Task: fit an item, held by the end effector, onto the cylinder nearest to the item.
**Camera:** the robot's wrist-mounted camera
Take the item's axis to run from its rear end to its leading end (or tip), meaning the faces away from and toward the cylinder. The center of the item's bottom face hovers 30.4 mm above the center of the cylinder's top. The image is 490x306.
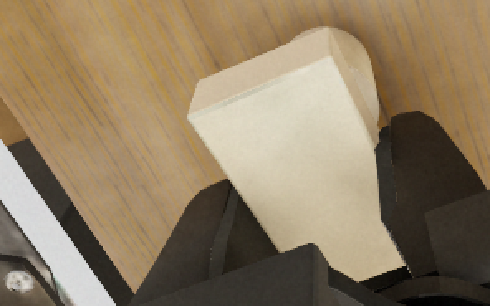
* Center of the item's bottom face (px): (323, 163)
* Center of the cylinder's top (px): (326, 112)
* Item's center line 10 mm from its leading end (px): (324, 190)
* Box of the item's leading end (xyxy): [196, 24, 430, 271]
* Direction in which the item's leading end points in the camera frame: [-0.05, -0.52, 0.85]
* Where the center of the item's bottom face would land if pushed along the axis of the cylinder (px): (323, 107)
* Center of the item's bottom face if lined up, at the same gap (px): (327, 169)
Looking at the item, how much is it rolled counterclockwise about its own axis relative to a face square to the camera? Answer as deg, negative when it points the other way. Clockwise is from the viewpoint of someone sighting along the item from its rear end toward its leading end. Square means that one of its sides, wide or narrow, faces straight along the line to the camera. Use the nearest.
+23
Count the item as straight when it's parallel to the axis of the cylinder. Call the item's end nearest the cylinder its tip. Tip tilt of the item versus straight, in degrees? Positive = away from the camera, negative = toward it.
-5°
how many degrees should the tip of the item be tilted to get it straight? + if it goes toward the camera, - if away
-5°
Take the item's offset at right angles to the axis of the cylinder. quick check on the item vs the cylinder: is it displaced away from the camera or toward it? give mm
toward the camera, 1.6 mm
